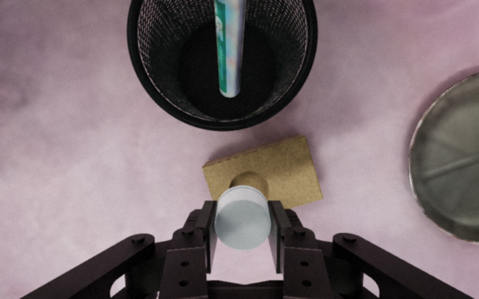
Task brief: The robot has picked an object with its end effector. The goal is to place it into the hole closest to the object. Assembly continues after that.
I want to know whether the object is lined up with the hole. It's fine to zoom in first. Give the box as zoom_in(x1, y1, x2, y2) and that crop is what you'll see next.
zoom_in(180, 140, 290, 250)
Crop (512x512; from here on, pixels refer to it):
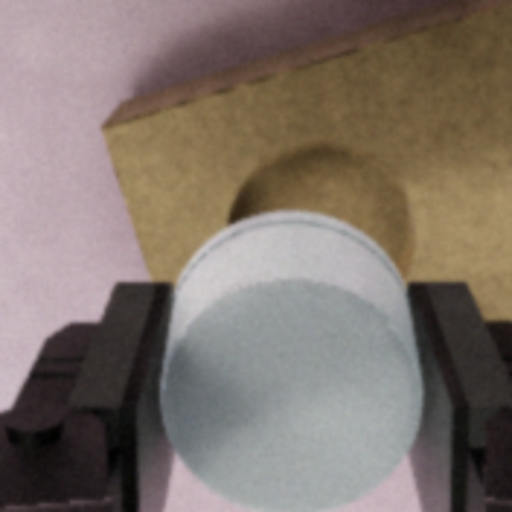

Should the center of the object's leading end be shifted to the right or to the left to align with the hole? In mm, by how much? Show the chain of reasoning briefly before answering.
Leading end at (290, 323), hole at (321, 236)
Gap along the axis ≈ 47.3 mm
Pushed straight in, it lands at (289, 227)
Its miss has a component of 32.2 px to the left
Scale that way ≈ 6.25 px/mm
Offset = 32.2 / 6.25 = 5.2 mm
Answer: right, 5.2 mm

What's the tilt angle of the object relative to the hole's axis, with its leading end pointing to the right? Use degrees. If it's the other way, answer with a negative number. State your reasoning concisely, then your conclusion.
Leading end at (290, 323)
10 mm back along its center line: (291, 362)
If it were straight, that would be at (291, 351)
The difference has a component of 0.0 px to the left
At about 8.66 px/mm, that's 0.0 / 8.66 = 0.0 mm
Its tail end leans asin(0.0 / 10) = 0° that way
Answer: 0

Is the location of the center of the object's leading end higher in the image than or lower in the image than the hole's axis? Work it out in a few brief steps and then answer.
Leading end at (290, 323), hole at (321, 236)
Gap along the axis ≈ 47.3 mm
Pushed straight in, it lands at (289, 227)
Its miss has a component of 9.3 px toward the top of the picture
Scale that way ≈ 6.11 px/mm
Offset = 9.3 / 6.11 = 1.5 mm
Answer: higher

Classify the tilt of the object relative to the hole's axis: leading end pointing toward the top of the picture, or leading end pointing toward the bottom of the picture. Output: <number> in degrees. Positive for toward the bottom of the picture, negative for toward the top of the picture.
-8
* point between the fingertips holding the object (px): (291, 380)
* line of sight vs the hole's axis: 15°
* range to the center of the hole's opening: 20.7 cm
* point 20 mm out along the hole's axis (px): (325, 272)
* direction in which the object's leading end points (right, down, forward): [0.01, -0.24, 0.97]
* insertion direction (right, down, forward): [0.01, -0.11, 0.99]
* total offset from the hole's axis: 5.4 mm
